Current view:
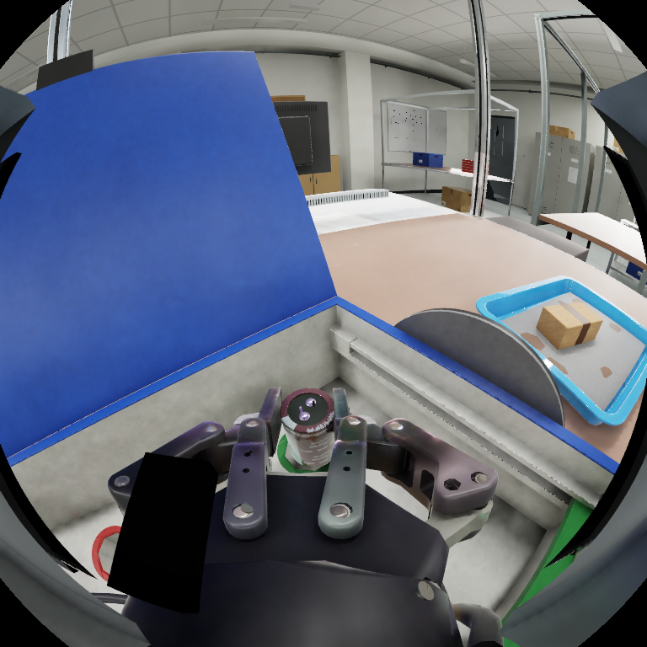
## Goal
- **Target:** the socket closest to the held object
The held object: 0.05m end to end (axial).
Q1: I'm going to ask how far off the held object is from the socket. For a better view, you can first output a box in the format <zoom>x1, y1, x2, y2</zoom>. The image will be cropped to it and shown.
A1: <zoom>250, 380, 370, 500</zoom>
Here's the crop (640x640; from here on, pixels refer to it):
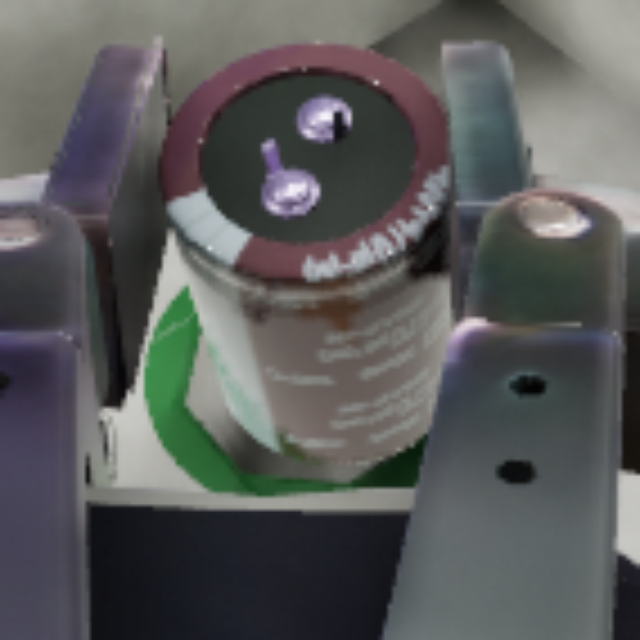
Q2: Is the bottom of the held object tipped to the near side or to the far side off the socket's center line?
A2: far side
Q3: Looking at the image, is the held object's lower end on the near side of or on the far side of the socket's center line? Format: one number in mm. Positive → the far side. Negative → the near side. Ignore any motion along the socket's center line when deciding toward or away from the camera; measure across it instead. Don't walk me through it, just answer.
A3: -4
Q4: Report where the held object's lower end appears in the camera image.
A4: (341, 361)
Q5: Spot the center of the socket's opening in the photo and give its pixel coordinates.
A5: (312, 367)
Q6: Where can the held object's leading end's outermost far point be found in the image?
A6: (322, 263)
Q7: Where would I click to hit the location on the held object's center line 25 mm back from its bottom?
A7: (324, 259)
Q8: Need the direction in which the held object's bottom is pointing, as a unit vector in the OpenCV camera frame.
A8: [0.05, 0.80, 0.60]
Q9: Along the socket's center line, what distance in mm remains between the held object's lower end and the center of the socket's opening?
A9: 6 mm
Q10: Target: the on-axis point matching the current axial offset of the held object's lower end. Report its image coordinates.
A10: (307, 342)
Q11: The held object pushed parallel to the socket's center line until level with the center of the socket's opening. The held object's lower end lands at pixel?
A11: (345, 386)
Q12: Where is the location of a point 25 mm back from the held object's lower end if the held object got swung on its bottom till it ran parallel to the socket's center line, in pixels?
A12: (323, 252)
